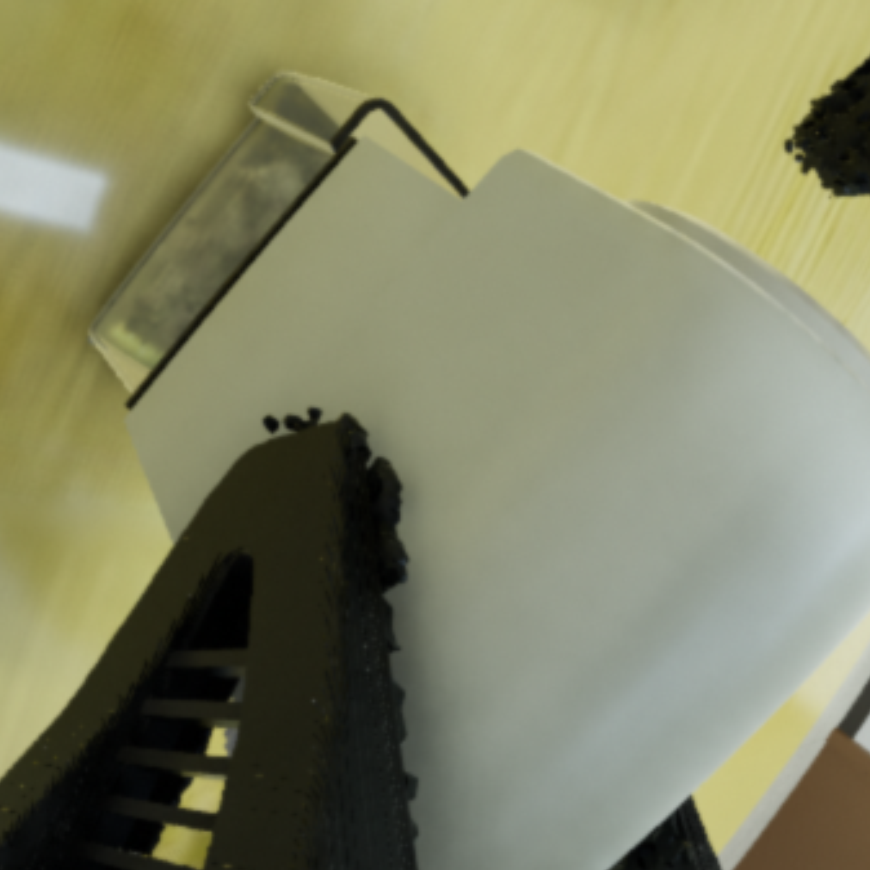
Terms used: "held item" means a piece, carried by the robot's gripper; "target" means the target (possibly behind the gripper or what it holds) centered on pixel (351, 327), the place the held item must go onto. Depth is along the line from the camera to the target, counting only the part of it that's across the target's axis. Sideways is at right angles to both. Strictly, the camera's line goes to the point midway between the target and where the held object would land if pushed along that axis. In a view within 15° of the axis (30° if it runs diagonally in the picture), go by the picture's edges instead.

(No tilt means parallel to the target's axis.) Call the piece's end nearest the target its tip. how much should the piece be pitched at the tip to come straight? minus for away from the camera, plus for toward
+6°
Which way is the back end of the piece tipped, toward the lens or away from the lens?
Toward the lens
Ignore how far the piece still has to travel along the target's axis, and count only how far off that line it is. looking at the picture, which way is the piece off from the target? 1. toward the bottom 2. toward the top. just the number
1
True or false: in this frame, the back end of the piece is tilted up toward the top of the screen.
False
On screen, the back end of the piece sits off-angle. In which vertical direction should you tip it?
Up
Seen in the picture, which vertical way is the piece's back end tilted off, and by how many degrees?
Down, 5°
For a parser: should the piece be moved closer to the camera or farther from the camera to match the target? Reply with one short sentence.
It should be moved farther from the camera.
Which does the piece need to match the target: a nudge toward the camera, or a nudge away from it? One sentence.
It needs a nudge away from the camera.
